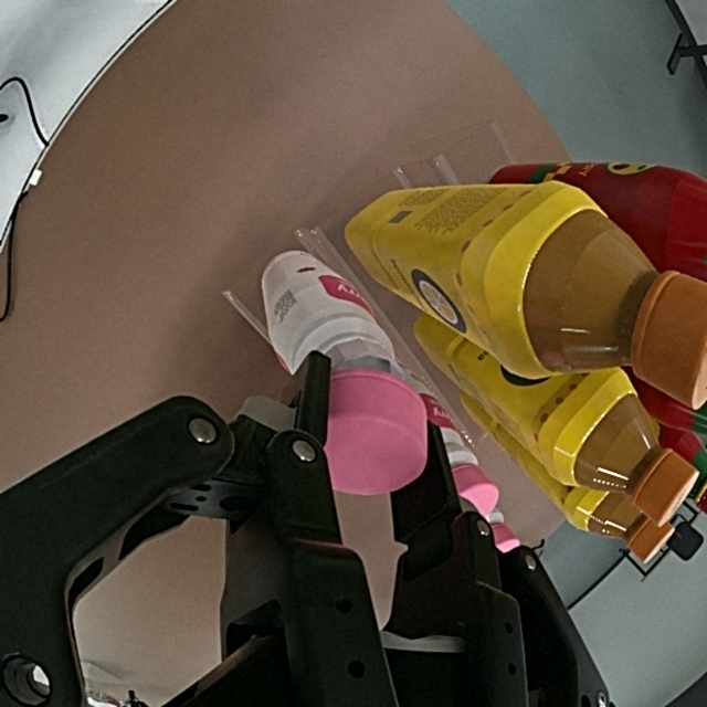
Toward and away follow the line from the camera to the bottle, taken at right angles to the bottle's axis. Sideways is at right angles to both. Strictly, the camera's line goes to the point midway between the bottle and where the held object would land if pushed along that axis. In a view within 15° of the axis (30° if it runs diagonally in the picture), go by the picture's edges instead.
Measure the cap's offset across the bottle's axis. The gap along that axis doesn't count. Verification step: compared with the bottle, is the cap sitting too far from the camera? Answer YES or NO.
NO
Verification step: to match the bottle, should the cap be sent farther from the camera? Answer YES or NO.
YES
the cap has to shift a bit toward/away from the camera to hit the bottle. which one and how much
away, 1.6 mm
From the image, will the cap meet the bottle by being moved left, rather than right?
No
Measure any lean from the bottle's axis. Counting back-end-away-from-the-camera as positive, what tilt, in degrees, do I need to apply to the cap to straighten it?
-3 degrees
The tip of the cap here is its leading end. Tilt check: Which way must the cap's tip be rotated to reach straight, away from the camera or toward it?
The tip must be rotated 3° away from the camera.
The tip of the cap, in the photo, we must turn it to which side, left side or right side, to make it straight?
left
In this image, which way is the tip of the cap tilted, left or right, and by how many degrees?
Right, 26 degrees
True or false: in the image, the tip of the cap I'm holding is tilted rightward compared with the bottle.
True
